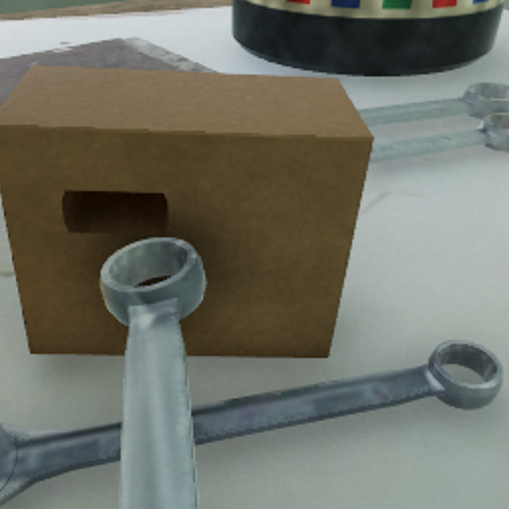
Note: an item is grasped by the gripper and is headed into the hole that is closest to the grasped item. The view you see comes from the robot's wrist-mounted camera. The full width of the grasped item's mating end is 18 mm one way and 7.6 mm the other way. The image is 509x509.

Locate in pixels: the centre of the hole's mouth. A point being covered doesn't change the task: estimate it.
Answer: [115, 213]
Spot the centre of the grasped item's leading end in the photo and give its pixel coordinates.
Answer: [152, 254]
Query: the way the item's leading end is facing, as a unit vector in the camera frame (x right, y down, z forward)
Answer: [-0.11, -0.57, 0.82]
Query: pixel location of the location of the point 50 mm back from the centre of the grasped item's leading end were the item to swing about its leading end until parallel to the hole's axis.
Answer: [127, 480]
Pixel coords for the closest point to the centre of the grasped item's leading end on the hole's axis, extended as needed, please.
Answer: [113, 221]
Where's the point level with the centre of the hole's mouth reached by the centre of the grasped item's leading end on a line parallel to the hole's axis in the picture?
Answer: [153, 245]
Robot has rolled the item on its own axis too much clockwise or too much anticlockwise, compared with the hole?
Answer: anticlockwise
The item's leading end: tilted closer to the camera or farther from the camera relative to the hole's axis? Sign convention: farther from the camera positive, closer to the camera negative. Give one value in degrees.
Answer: 2.2
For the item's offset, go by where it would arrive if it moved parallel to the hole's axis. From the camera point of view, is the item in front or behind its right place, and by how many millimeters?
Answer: Behind, 6 mm
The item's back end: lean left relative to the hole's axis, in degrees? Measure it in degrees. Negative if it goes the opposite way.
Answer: -3.7
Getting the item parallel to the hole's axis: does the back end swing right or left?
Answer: left
